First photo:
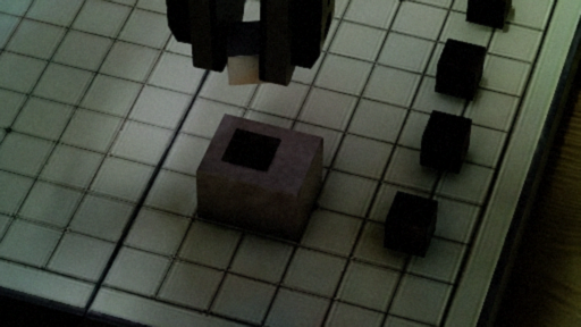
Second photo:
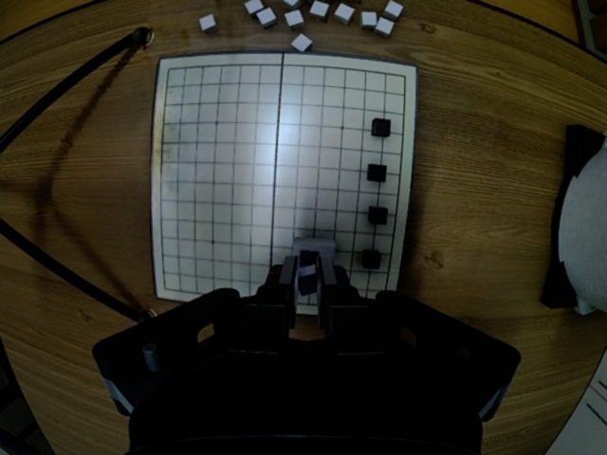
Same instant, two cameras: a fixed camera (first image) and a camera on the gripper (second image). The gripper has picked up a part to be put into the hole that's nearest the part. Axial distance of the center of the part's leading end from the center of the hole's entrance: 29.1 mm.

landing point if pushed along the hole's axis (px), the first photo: [250, 150]
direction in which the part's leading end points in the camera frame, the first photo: [-0.01, 0.62, 0.79]
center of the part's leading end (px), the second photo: [308, 276]
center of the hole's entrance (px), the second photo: [309, 259]

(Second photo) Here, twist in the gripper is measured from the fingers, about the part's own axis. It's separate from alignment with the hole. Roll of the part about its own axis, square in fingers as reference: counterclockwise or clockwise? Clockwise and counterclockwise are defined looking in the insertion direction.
counterclockwise
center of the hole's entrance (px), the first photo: [251, 149]
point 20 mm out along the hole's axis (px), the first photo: [251, 93]
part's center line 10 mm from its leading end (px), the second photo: [308, 284]
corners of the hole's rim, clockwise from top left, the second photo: [300, 250], [319, 251], [318, 269], [299, 268]
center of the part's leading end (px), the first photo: [250, 67]
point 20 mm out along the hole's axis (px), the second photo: [308, 270]

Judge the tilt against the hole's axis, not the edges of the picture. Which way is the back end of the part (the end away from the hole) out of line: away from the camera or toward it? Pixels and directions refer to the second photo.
Away from the camera

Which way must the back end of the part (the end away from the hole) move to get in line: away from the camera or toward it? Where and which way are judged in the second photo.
Toward it

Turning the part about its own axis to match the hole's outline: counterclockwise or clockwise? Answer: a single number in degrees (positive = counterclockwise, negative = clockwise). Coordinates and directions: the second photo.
-23

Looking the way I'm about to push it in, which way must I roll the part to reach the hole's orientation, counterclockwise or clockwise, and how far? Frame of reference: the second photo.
Clockwise, 23°.
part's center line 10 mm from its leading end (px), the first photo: [249, 39]
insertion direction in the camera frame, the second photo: [0.03, -0.19, 0.98]
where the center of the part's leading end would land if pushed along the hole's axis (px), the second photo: [308, 260]

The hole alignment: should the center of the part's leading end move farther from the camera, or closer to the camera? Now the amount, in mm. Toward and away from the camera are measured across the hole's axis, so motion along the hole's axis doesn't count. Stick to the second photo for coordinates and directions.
closer, 0.3 mm
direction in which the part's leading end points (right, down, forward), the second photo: [0.01, -0.28, 0.96]
